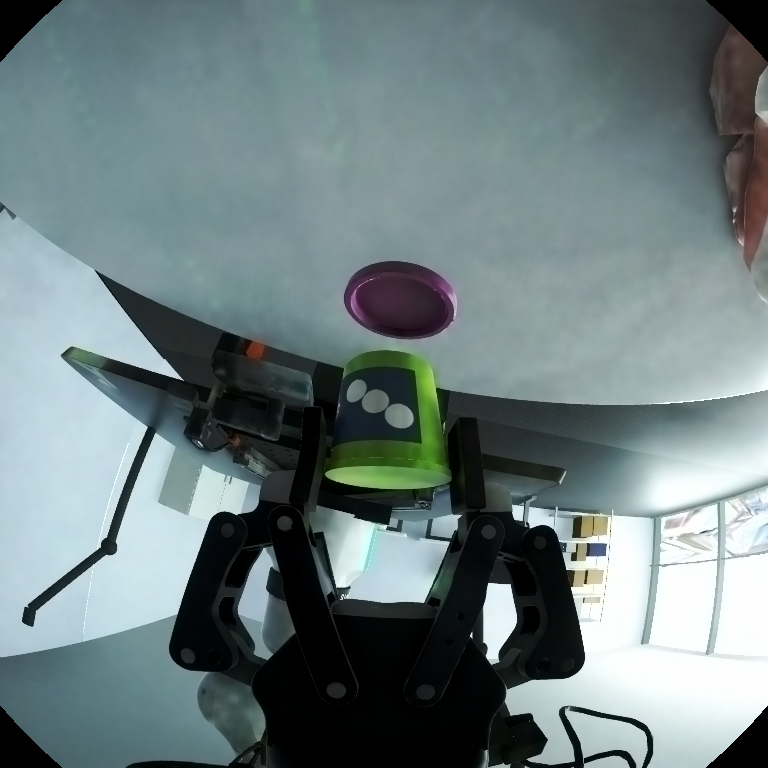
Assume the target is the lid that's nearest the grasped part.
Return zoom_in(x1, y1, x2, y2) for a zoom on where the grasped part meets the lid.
zoom_in(270, 190, 570, 490)
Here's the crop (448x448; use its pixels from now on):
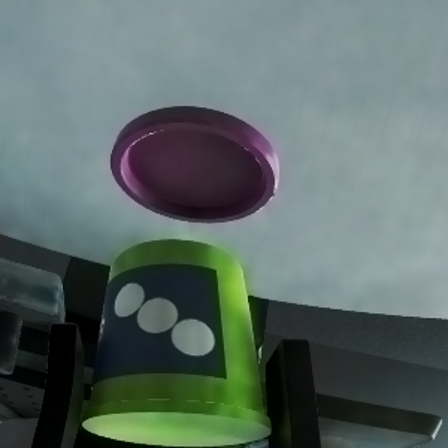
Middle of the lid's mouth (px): [192, 179]
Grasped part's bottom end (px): [176, 271]
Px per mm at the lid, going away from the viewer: 2.1
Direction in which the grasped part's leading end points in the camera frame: [0.04, -0.89, 0.45]
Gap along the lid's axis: 26 mm
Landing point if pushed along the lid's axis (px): [192, 198]
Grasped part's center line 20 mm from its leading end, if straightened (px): [163, 335]

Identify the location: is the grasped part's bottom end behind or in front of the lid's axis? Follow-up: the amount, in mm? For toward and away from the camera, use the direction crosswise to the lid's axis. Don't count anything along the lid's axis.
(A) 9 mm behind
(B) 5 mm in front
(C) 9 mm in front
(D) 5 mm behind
A

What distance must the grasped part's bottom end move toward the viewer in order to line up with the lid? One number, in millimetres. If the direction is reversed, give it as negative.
+9

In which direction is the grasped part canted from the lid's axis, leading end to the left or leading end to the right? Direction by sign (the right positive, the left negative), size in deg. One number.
-8

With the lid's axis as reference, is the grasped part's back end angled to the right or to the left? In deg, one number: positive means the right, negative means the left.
+8
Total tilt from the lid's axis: 8°
